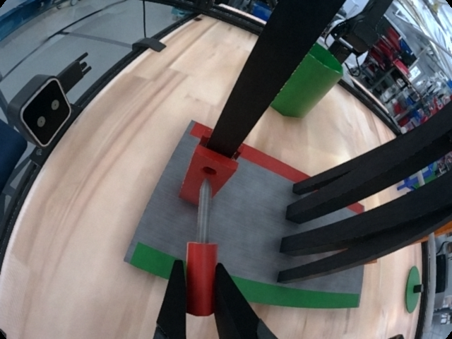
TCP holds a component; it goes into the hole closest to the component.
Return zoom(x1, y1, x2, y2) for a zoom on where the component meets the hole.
zoom(150, 150, 250, 250)
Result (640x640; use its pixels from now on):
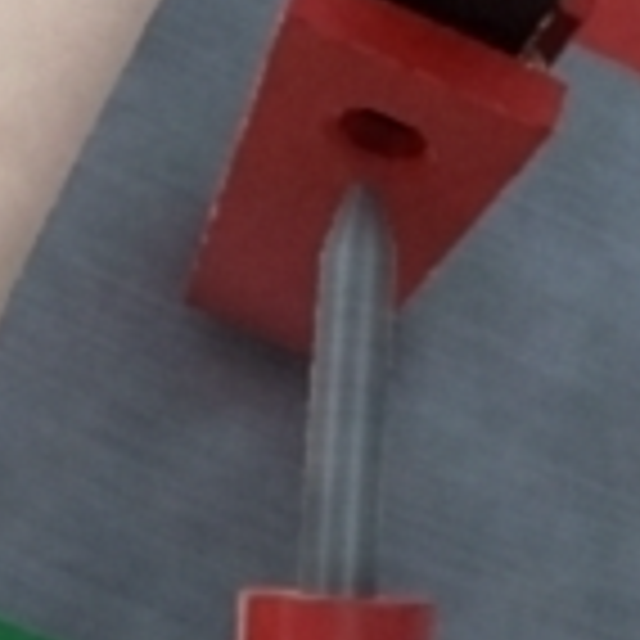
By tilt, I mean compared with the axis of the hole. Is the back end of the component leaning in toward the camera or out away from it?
away
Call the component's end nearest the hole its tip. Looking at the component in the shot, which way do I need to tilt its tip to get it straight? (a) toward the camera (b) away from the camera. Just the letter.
b
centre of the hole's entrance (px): (378, 143)
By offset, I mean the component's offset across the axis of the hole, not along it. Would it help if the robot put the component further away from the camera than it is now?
No
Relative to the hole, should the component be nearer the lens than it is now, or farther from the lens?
Nearer
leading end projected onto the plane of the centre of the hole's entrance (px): (375, 155)
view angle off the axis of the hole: 61 deg
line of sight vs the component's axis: 73 deg
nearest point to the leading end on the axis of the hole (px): (367, 173)
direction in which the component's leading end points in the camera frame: [0.04, -0.94, 0.35]
